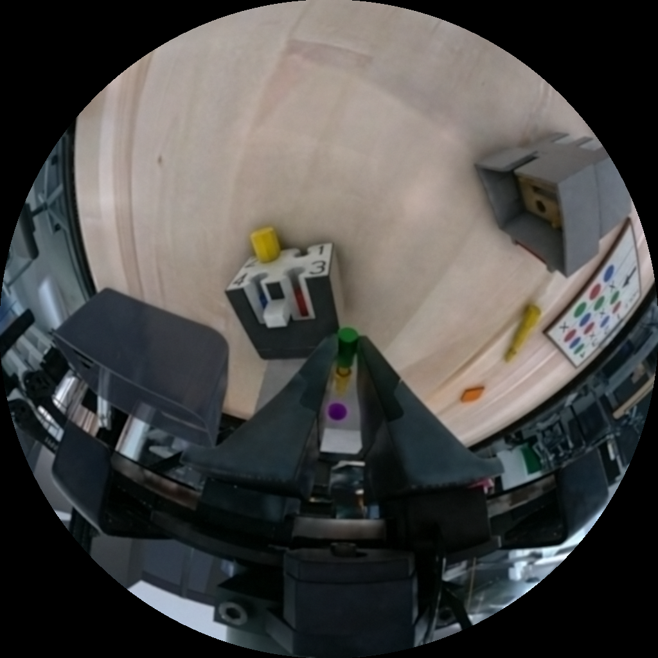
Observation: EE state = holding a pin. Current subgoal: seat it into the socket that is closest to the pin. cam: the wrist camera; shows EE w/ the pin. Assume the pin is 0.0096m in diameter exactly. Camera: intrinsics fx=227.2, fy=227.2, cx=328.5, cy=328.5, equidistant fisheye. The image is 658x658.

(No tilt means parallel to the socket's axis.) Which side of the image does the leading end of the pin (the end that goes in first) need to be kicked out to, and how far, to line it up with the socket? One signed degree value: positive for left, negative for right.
4°

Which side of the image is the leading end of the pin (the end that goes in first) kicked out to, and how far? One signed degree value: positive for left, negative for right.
-4°

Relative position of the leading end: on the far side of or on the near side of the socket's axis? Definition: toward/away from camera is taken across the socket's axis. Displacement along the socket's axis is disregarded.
Far side
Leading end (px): (339, 396)
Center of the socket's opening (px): (337, 411)
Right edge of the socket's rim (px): (345, 413)
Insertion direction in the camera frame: [-0.09, 0.71, 0.69]
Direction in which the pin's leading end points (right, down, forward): [-0.03, 0.73, 0.68]
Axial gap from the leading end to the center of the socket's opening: 18.0 mm
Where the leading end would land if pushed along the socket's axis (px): (336, 409)
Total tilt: 4°
